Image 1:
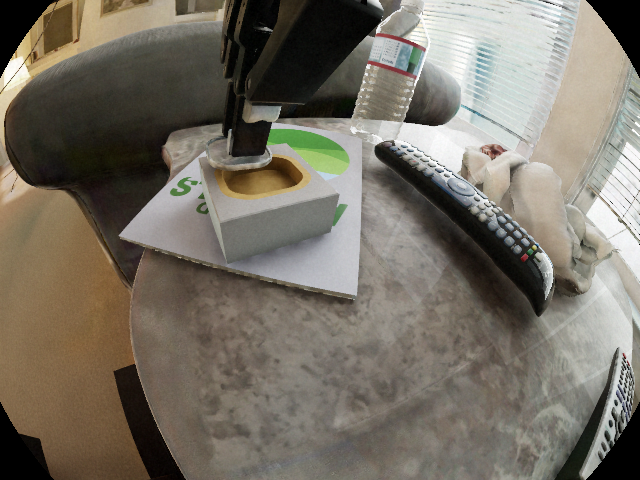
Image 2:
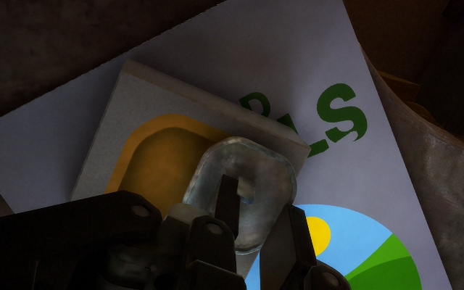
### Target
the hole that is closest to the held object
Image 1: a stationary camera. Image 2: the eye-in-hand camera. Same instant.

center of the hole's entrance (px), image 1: [262, 173]
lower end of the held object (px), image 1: [238, 153]
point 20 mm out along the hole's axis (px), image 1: [262, 141]
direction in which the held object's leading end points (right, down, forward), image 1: [-0.32, 0.60, 0.74]
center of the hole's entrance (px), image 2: [178, 193]
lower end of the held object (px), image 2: [238, 195]
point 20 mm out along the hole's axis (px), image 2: [180, 218]
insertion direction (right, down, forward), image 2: [-0.14, -0.29, 0.95]
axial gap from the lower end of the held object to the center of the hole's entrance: 0.0064 m
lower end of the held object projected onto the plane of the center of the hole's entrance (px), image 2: [236, 188]
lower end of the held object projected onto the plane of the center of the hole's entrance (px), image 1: [238, 162]

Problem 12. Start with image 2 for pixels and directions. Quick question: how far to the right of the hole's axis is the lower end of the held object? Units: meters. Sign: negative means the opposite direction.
0.0201

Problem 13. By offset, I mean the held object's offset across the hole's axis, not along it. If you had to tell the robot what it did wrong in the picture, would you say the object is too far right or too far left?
I'd say it's too far right.

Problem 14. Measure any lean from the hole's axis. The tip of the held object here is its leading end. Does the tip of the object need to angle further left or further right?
Further left

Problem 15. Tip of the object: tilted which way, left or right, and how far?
12° to the right
